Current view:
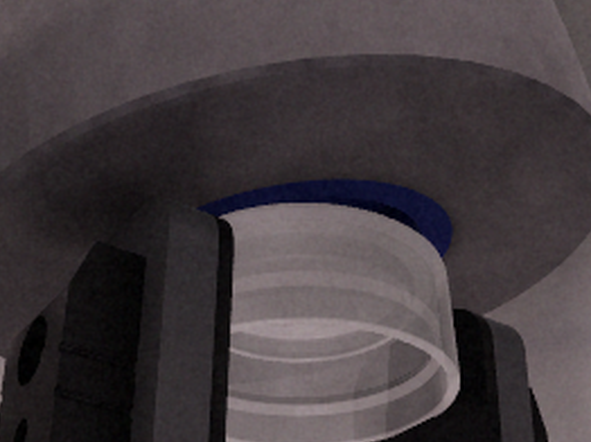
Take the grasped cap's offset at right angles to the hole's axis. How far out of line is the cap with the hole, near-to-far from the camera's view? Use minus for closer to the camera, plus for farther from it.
-7 mm

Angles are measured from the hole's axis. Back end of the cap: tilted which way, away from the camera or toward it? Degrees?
Toward the camera, 6°

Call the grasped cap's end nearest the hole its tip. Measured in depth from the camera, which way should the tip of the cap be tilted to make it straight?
Toward the camera

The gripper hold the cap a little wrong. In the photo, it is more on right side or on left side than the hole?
Right side

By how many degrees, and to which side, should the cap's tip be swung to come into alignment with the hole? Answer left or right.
9 degrees, left
